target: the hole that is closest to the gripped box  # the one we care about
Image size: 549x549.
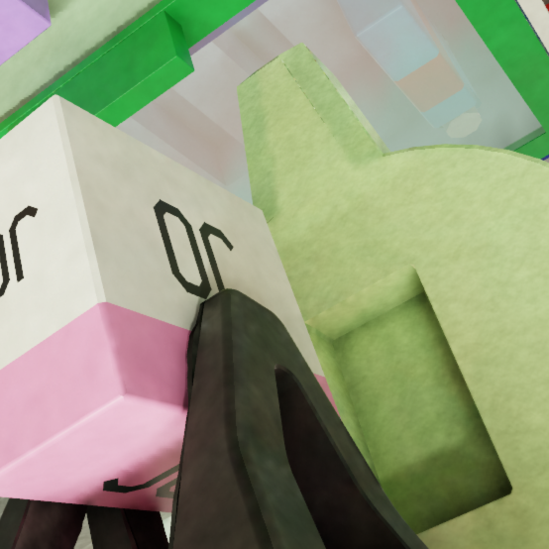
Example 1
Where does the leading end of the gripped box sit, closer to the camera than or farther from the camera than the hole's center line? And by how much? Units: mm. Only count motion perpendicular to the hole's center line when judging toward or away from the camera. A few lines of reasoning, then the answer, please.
Leading end at [244, 354], hole at [395, 397]
Gap along the axis ≈ 36.6 mm
Pushed straight in, it lands at [333, 399]
Its miss has a component of 55.2 px farther from the camera
Scale that way ≈ 4.05 px/mm
Offset = 55.2 / 4.05 = 13.6 mm
Answer: 13.6 mm farther
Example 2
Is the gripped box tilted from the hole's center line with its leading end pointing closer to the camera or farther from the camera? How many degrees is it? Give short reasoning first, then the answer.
Leading end at [244, 354]
50 mm back along its center line: [61, 293]
If it were straight, that would be at [68, 267]
The difference has a component of 6.1 px closer to the camera
At about 4.11 px/mm, that's 6.1 / 4.11 = 1.5 mm
Its tail end leans asin(1.5 / 50) = 2° that way, so its leading end points farther from the camera
Answer: 2 degrees farther
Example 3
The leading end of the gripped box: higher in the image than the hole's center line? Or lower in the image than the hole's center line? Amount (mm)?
6.6 mm lower
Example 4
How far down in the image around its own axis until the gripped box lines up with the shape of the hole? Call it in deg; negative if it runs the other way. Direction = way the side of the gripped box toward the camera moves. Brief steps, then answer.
Across its leading end, its midline runs from [208, 245] to [286, 486]
Matched to the hole, that would run from [209, 244] to [285, 487]
So it's rolled about 1° up in the image
Answer: 1
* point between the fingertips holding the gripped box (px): [160, 371]
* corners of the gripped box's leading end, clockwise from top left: [157, 279], [263, 208], [355, 451], [222, 519]
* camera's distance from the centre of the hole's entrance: 19.9 cm
